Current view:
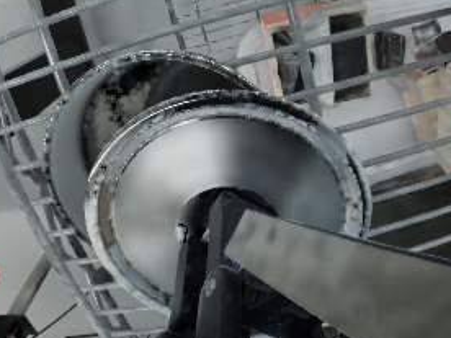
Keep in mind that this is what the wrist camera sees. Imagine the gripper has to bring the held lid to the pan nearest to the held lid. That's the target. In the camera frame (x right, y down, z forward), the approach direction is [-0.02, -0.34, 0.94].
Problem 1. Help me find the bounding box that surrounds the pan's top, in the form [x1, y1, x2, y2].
[42, 51, 297, 281]
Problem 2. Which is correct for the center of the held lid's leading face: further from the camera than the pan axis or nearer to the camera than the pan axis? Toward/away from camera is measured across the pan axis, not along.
Further
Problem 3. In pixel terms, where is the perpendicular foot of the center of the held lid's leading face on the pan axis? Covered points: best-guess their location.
[158, 205]
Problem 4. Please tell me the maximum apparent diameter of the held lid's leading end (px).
244 px
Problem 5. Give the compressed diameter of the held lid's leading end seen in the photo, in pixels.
200 px
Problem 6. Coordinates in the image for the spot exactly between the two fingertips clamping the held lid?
[228, 234]
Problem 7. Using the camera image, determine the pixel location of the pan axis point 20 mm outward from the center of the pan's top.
[156, 213]
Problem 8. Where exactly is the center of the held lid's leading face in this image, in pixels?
[228, 224]
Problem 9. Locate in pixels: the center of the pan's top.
[165, 183]
